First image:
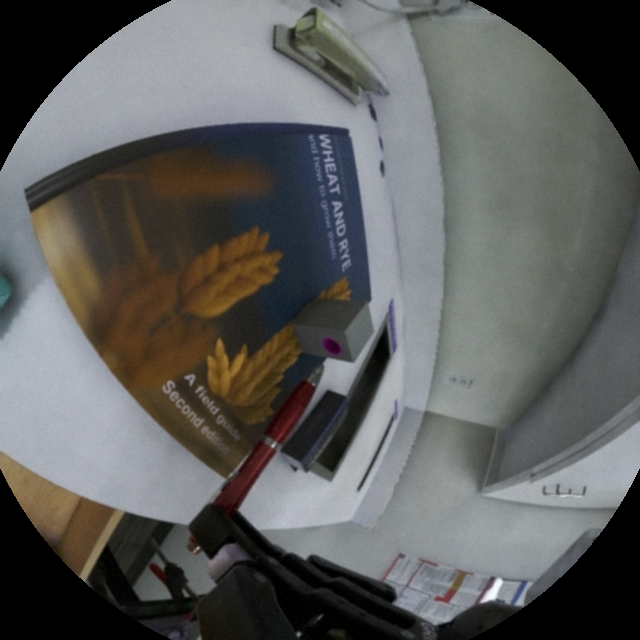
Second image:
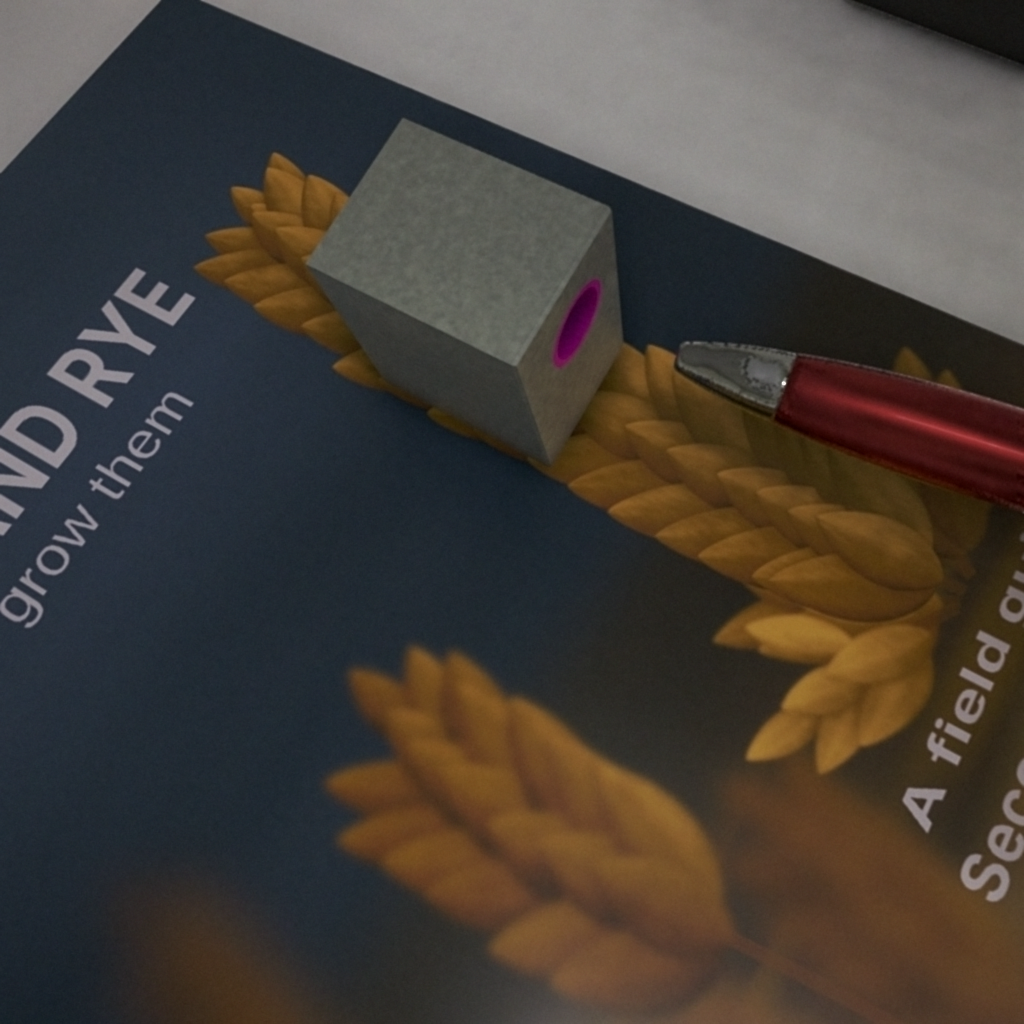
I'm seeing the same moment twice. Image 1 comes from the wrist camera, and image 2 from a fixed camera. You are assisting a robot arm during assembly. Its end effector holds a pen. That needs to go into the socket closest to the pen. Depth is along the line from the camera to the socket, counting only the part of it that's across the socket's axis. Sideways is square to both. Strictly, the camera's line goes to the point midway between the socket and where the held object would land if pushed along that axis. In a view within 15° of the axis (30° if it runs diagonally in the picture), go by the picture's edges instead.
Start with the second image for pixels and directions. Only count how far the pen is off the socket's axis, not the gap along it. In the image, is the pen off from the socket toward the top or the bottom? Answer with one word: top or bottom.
top

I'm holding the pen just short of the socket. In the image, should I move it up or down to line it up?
down

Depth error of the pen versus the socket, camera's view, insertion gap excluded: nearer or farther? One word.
nearer

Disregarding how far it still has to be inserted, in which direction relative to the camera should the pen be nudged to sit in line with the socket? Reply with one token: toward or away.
away

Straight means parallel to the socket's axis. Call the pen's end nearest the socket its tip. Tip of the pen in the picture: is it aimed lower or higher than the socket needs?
lower

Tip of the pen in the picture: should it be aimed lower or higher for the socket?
higher

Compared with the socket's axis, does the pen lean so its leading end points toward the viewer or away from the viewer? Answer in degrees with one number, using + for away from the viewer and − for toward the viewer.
-5
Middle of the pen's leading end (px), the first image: (322, 364)
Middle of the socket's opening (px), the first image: (331, 346)
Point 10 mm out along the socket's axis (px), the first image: (323, 356)
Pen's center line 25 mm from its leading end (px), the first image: (299, 398)
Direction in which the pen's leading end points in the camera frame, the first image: [0.50, -0.68, 0.54]
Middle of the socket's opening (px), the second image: (577, 323)
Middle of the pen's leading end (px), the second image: (677, 355)
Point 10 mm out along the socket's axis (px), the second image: (638, 352)
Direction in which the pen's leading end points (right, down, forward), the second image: [-0.92, -0.33, 0.20]
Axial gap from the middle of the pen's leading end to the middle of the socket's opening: 15.4 mm
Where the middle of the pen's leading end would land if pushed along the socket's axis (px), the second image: (581, 310)
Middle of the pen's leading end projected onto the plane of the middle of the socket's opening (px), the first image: (334, 348)

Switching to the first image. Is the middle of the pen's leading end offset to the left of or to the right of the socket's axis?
Right

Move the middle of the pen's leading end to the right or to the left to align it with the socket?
Left

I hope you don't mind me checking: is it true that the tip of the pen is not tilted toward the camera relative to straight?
No
